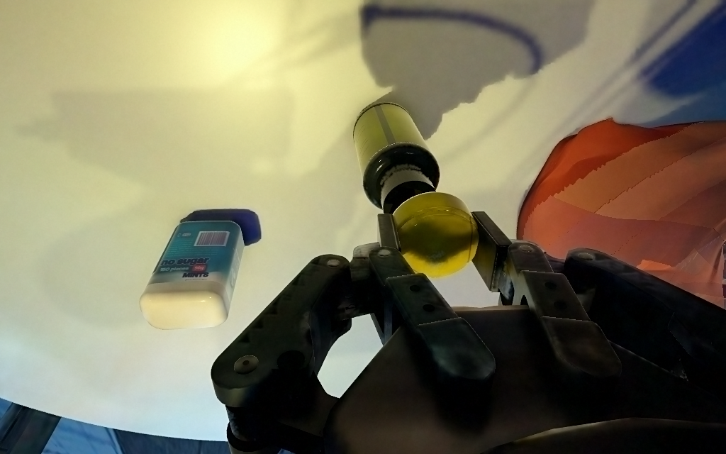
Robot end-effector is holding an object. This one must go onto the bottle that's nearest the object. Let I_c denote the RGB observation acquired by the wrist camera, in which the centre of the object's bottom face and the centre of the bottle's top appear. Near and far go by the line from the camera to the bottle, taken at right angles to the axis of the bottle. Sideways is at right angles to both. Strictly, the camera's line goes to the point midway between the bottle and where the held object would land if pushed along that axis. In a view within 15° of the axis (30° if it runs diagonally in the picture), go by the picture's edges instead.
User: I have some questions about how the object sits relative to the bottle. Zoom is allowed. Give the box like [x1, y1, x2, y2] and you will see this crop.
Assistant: [350, 130, 540, 320]
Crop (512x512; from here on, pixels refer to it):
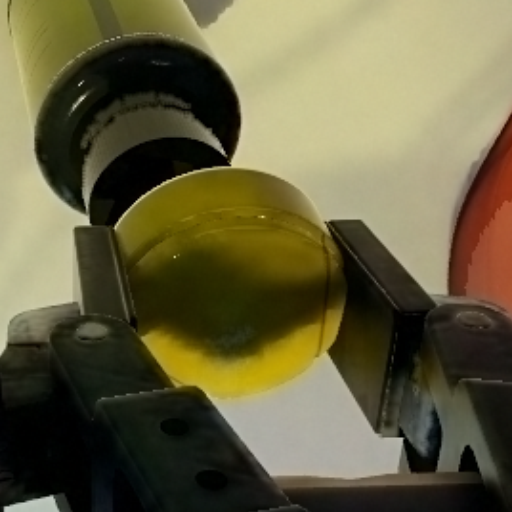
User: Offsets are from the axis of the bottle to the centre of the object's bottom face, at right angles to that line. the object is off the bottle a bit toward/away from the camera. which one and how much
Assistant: toward, 9.0 mm
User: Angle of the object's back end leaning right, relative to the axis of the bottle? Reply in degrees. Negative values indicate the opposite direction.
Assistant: -4.4
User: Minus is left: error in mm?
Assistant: 5.1 mm
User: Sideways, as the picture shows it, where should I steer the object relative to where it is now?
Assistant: Further left
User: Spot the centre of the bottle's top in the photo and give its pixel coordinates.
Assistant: (162,202)
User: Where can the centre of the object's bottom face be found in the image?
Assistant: (213,258)
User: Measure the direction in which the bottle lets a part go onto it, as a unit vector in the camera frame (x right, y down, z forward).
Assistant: [-0.11, -0.61, 0.78]
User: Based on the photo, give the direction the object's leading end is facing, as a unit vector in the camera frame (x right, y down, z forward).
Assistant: [-0.03, -0.64, 0.77]
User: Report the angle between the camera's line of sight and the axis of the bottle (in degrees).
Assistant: 37.2 degrees
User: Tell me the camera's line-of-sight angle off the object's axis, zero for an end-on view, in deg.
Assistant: 41.3 degrees
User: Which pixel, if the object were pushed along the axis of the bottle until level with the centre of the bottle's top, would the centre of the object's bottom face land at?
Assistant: (173,161)
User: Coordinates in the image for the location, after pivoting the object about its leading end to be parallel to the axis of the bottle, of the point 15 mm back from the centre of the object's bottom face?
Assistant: (236,313)
